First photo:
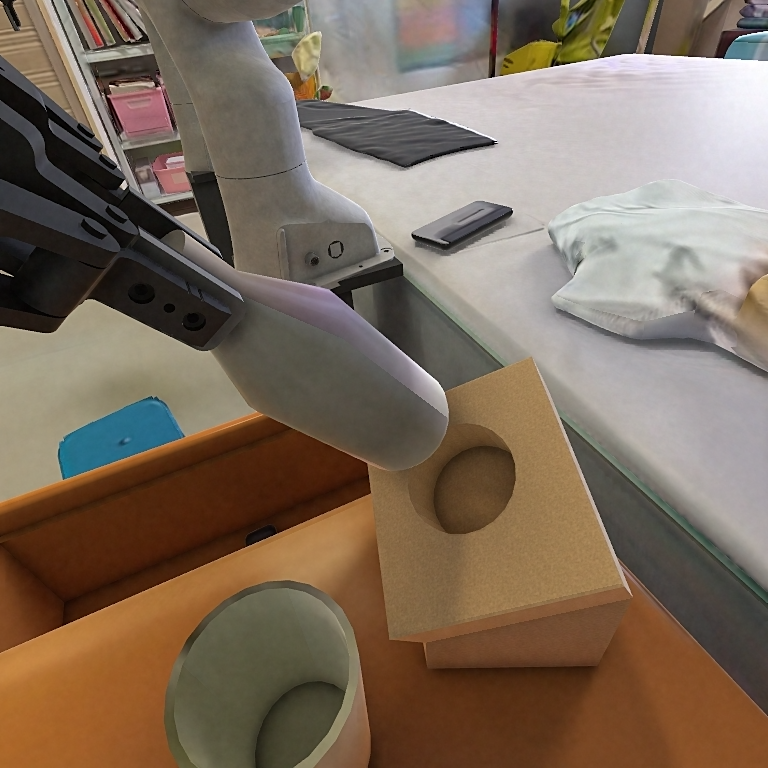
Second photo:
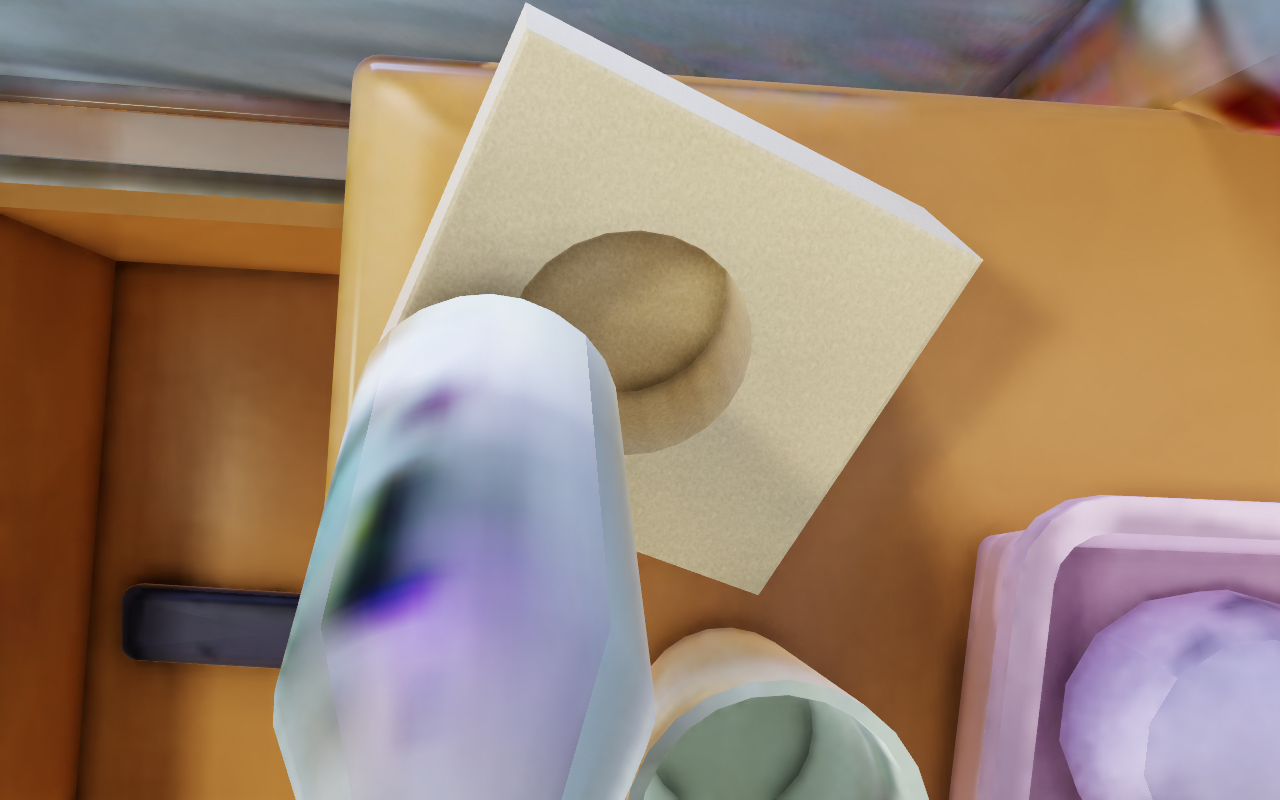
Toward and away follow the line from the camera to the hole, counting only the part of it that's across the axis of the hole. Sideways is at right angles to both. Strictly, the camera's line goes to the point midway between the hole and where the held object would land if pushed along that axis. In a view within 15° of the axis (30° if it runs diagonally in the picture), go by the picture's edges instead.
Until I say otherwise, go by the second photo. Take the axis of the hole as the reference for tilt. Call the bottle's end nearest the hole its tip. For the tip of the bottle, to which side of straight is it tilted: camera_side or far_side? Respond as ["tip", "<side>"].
["tip", "camera_side"]

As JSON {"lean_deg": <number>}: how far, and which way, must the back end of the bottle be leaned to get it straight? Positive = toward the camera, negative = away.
{"lean_deg": 5}

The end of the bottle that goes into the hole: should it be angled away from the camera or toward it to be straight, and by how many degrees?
Away from the camera, 5°

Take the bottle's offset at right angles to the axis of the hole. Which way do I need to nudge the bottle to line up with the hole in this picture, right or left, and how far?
Right, 33.7 mm

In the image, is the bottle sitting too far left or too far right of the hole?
Left
